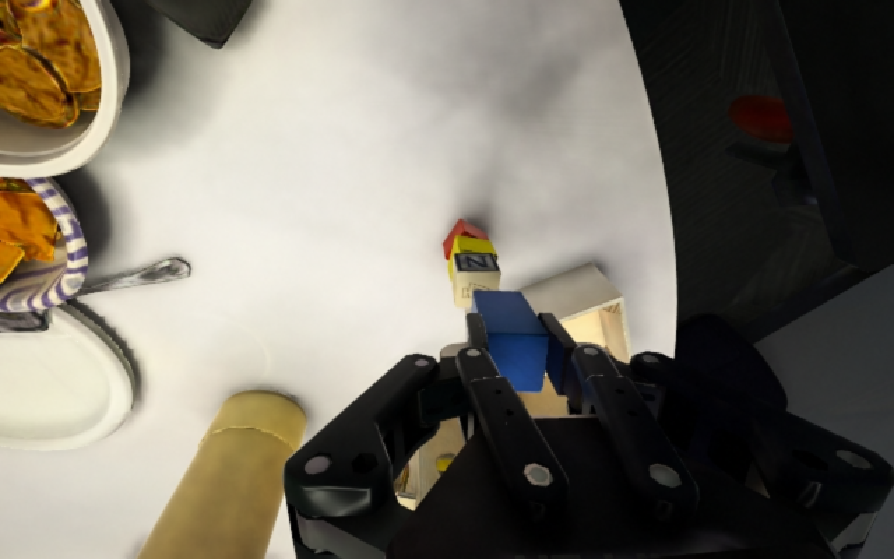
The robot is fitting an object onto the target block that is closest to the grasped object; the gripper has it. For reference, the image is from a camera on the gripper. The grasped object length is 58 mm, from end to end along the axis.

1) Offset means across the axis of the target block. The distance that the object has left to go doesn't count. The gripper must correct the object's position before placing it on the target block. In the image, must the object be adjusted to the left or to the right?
To the left
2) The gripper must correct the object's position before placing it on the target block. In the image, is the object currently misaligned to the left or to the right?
To the right
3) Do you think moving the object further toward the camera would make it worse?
Yes
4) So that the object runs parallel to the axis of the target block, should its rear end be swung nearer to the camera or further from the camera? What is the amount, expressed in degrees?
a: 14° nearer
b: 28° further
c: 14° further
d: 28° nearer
c
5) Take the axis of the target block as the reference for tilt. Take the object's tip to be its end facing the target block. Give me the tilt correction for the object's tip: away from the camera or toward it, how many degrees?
Toward the camera, 14°
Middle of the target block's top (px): (478, 290)
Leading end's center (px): (495, 313)
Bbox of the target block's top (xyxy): [455, 271, 501, 308]
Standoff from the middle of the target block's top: 3.27 cm
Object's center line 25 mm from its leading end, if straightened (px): (504, 340)
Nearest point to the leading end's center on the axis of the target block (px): (486, 318)
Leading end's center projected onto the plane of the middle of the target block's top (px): (485, 285)
